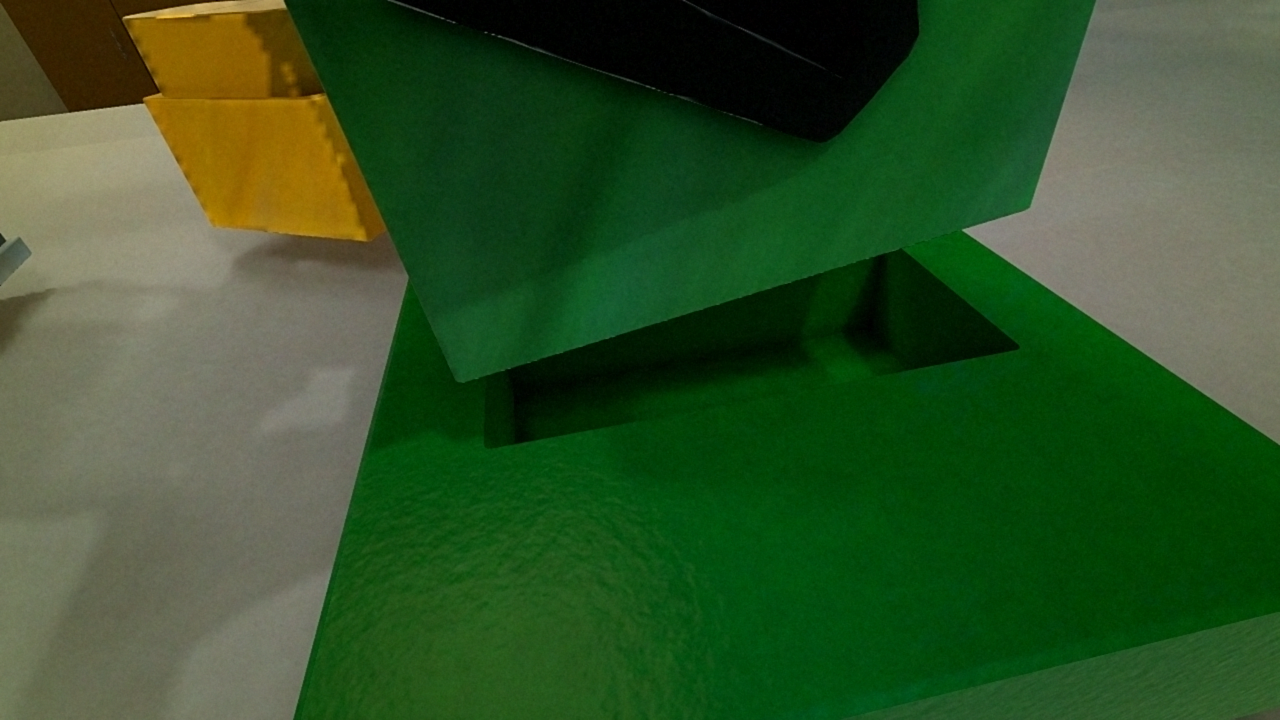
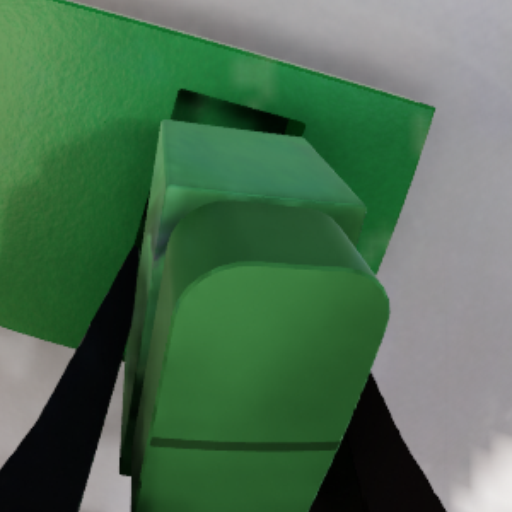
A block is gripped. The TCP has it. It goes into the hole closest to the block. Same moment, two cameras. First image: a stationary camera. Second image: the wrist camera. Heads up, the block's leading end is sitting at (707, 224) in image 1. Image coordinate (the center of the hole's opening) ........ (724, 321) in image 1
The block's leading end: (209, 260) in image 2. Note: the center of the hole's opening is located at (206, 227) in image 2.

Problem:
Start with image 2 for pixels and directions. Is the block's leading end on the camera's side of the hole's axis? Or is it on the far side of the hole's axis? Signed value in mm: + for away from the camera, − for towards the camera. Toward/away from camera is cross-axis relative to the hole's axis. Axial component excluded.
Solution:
+2

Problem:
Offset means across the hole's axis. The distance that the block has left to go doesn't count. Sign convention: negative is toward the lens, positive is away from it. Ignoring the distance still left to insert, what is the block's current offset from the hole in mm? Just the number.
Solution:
2

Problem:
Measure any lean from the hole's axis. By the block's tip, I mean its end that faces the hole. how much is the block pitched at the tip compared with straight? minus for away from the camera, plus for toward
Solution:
+4°

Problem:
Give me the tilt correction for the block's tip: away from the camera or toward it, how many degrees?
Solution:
Away from the camera, 4°

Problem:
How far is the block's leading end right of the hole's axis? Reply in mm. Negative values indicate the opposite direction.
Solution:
0

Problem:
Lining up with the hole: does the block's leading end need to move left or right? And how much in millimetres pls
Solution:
0 mm

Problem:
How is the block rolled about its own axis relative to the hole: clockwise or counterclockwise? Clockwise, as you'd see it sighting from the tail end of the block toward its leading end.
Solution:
counterclockwise

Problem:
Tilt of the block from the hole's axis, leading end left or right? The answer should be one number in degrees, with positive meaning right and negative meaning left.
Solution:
-1
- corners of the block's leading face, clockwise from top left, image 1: (437, 237), (863, 123), (1033, 209), (456, 387)
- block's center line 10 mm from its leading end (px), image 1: (701, 140)
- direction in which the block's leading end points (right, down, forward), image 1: [0.13, 0.75, 0.65]
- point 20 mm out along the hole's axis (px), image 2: (211, 260)
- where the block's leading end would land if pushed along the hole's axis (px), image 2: (206, 236)
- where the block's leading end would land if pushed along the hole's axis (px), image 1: (708, 327)
